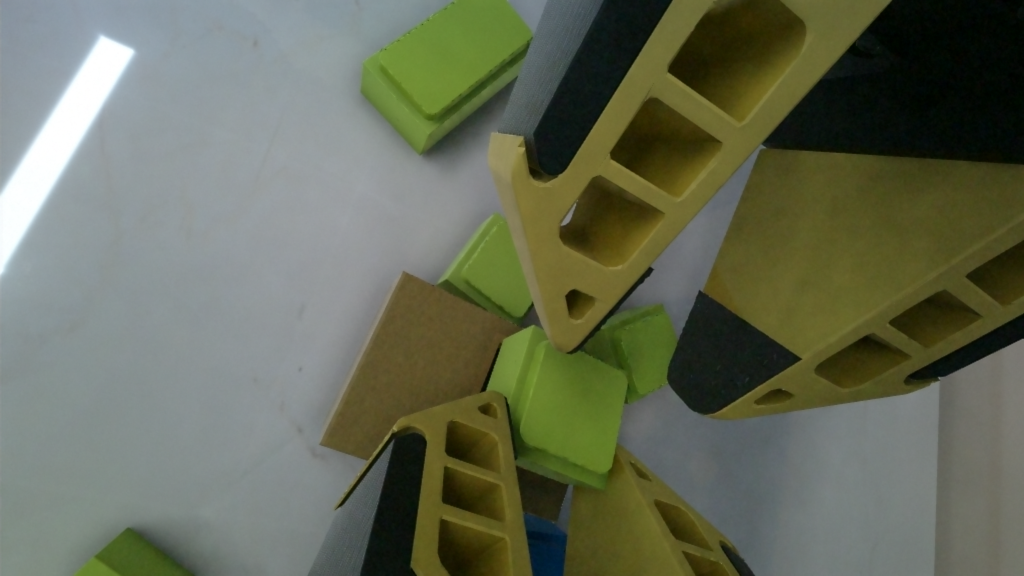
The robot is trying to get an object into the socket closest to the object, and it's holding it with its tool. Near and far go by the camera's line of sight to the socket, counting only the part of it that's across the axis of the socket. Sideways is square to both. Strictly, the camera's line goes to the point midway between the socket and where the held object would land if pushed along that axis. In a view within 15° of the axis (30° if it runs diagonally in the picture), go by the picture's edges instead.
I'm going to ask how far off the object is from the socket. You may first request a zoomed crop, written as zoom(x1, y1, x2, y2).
zoom(380, 290, 620, 530)
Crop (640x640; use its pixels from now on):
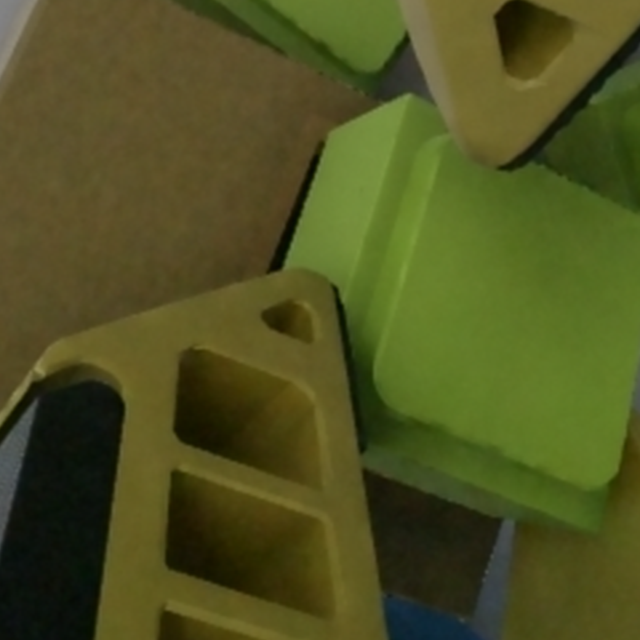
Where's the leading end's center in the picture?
[409, 319]
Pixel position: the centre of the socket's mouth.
[388, 321]
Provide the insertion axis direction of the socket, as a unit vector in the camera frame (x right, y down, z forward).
[-0.37, 0.12, 0.92]
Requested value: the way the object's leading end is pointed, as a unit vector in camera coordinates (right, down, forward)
[-0.42, 0.30, 0.86]
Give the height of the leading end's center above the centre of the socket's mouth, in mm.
9
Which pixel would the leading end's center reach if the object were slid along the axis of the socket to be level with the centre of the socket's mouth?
[378, 308]
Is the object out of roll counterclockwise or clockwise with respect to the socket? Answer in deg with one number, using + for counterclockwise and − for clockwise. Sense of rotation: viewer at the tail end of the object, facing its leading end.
-1
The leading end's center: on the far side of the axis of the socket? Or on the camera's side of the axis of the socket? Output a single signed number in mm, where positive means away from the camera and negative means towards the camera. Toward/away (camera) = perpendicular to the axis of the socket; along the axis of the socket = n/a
-2
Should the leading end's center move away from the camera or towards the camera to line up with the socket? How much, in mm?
2 mm away
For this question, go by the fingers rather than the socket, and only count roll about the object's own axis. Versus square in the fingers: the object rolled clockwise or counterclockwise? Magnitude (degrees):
1° clockwise
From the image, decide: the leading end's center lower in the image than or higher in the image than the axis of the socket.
higher
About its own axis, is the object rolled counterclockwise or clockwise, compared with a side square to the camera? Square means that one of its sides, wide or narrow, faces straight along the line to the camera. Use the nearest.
clockwise
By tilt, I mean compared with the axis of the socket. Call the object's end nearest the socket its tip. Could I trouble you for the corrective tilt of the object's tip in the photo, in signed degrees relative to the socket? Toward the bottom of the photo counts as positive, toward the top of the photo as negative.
-11°
